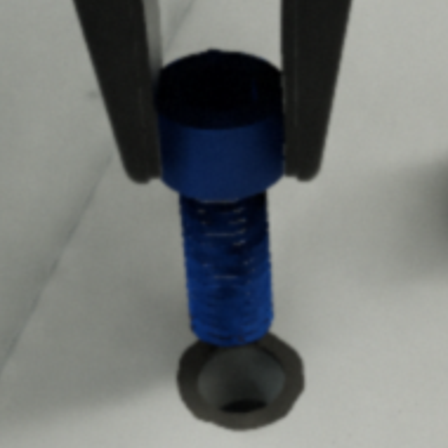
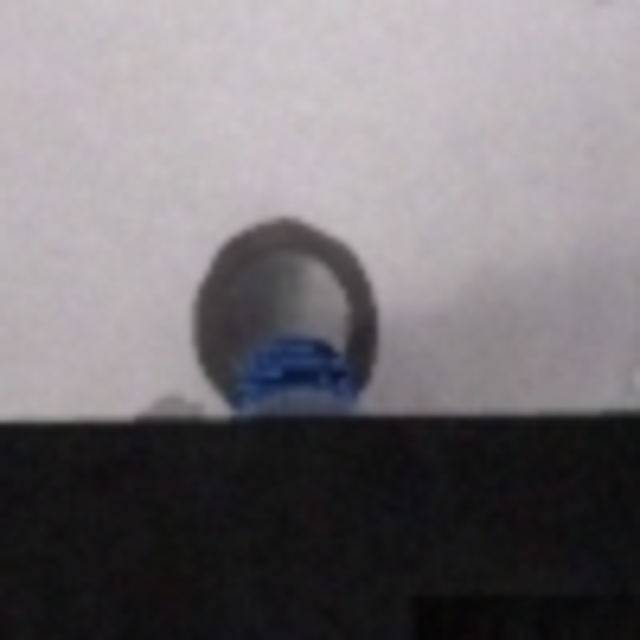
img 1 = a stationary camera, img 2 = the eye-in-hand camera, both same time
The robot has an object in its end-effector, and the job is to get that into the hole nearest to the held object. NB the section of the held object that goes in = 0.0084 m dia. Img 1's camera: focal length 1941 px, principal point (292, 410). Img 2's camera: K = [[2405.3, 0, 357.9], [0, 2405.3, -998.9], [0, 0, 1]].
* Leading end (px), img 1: (231, 323)
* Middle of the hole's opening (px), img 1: (240, 377)
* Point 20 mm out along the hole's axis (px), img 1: (227, 247)
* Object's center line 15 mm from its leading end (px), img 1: (225, 204)
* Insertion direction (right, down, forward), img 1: [0.04, 0.58, 0.81]
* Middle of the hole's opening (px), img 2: (286, 323)
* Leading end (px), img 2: (296, 401)
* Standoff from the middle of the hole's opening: 3 mm
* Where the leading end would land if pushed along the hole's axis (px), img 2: (294, 396)
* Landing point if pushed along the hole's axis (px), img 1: (233, 342)
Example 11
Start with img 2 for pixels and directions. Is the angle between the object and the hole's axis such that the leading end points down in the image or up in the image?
Up
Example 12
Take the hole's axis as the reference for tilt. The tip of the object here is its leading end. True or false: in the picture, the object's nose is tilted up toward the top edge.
True
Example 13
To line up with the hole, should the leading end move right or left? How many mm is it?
1 mm left
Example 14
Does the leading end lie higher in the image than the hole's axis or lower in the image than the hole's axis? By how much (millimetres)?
4 mm lower
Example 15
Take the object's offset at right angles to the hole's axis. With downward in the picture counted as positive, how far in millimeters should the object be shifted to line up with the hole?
-4 mm
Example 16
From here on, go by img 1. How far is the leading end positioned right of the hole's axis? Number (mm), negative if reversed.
0
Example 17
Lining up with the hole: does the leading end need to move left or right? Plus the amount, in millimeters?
0 mm
